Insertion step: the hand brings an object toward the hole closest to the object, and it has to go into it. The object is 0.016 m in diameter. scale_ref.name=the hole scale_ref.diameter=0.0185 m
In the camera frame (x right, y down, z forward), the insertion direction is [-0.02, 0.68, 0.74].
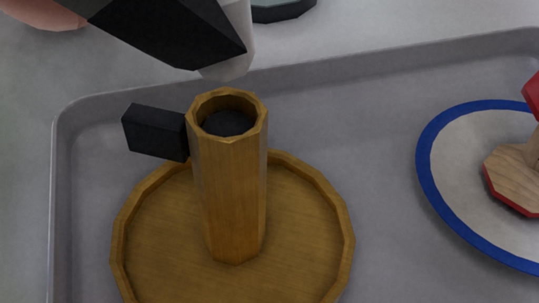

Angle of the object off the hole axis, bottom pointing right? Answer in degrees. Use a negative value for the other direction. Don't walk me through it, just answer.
5
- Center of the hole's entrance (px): (226, 112)
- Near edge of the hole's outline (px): (228, 135)
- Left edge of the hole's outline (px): (193, 114)
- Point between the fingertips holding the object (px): (237, 33)
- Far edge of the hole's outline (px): (225, 91)
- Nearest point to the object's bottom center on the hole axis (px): (224, 65)
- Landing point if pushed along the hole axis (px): (226, 113)
